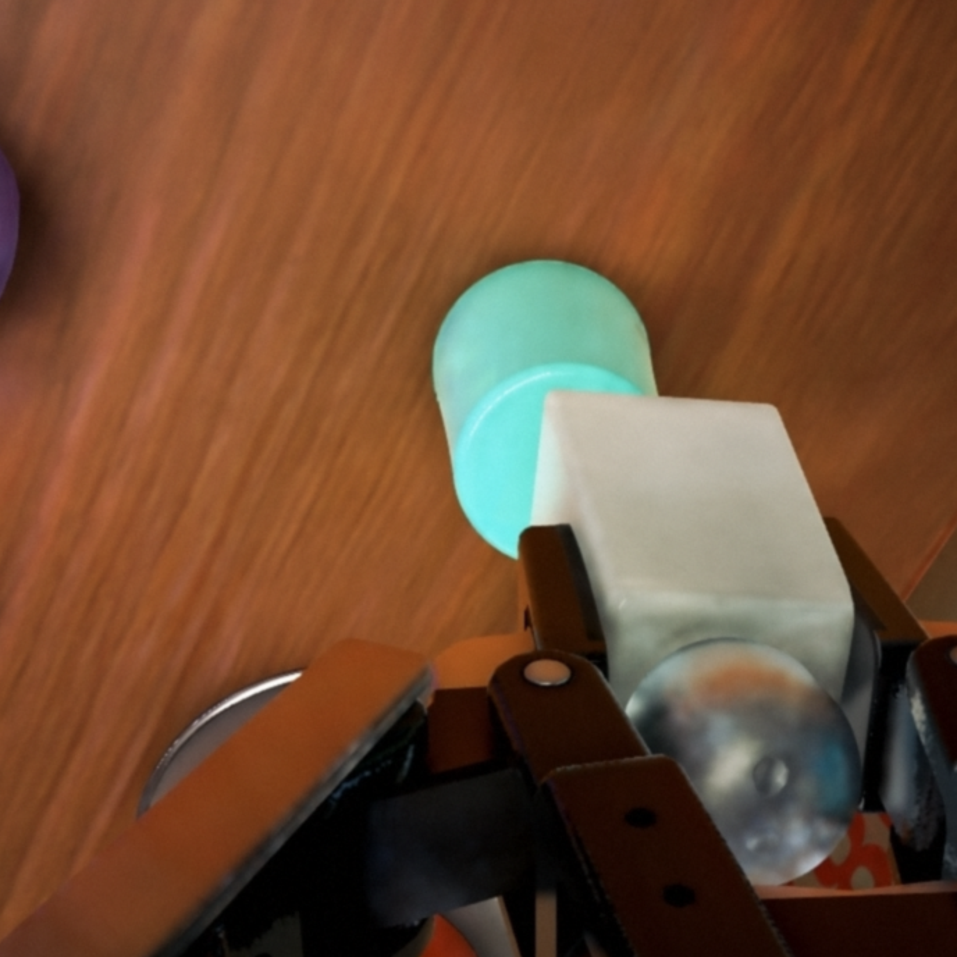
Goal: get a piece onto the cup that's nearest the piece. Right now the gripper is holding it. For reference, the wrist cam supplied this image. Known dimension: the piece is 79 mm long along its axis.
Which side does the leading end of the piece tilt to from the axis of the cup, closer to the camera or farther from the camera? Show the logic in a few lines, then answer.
If it were straight, the piece would be seen about 23° from end-on
It's seen about 27° from end-on
Its back end leans 27 - 23 = 4° farther from the camera, so its leading end points closer to the camera
=> closer
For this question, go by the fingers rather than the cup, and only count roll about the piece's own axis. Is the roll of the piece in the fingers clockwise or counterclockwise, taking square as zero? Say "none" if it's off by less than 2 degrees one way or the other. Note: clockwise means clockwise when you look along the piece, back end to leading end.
clockwise
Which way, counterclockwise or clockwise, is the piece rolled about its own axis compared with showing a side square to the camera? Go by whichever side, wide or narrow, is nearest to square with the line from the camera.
clockwise
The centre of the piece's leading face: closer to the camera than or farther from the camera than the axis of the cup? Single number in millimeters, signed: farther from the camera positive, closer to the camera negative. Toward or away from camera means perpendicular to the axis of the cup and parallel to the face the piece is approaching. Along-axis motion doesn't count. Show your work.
Leading end at [645, 499], cup at [564, 471]
Gap along the axis ≈ 25.5 mm
Pushed straight on, it lands at [625, 445]
Its miss has a component of 7.8 px closer to the camera
Scale that way ≈ 5.33 px/mm
Offset = 7.8 / 5.33 = 1.5 mm
=> -1.5
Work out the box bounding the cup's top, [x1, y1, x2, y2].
[456, 367, 671, 569]
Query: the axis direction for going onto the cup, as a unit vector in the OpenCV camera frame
[0.01, -0.36, 0.93]
